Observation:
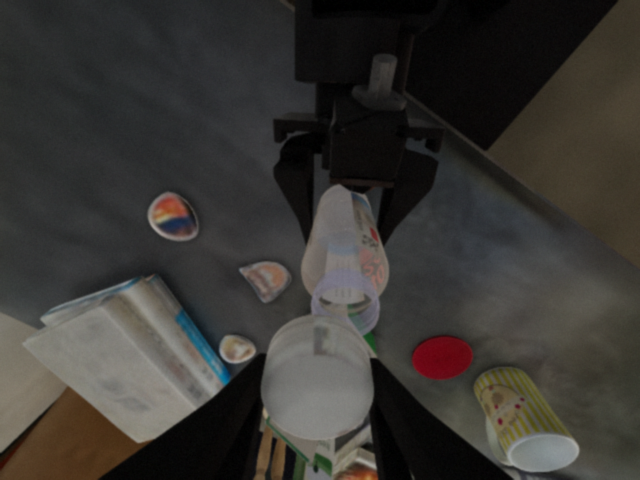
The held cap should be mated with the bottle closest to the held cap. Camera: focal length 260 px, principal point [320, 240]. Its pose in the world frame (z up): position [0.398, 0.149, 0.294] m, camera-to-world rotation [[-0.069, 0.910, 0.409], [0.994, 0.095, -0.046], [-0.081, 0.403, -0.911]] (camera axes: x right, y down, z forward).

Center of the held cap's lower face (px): [317, 358]
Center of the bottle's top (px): [345, 314]
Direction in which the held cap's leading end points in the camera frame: [0.01, -0.23, 0.97]
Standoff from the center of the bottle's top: 28.6 mm
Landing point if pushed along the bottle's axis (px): [322, 313]
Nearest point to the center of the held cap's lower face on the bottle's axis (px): [345, 359]
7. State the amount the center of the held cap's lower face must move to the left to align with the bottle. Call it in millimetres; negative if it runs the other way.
-11.5
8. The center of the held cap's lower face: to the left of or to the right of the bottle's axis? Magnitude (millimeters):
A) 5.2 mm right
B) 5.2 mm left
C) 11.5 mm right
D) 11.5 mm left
D
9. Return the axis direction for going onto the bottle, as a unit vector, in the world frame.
[0.00, 0.00, -1.00]
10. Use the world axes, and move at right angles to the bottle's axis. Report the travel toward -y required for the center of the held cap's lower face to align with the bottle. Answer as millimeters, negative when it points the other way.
-11.5
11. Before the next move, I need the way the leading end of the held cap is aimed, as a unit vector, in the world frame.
[0.18, -0.06, -0.98]
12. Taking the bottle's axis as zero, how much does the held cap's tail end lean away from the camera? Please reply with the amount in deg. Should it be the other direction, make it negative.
-10
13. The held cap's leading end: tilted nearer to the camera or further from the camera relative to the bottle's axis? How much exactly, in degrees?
10° further
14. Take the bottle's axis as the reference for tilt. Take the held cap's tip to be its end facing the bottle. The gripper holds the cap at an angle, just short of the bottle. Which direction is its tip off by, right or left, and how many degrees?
Left, 4 degrees
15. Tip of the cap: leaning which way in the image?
Left
